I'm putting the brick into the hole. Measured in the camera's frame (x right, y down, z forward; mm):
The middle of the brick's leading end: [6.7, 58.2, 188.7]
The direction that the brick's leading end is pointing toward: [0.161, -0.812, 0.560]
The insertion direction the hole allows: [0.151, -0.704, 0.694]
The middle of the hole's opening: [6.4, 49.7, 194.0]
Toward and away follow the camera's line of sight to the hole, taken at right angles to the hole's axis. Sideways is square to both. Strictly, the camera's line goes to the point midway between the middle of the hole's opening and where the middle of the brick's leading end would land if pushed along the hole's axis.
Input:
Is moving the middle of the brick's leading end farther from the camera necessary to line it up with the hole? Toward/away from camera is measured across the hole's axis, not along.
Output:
No
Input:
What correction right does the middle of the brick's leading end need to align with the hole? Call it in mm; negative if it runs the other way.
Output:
-1.8
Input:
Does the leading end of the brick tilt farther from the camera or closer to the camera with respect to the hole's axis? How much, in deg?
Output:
Closer, 10°
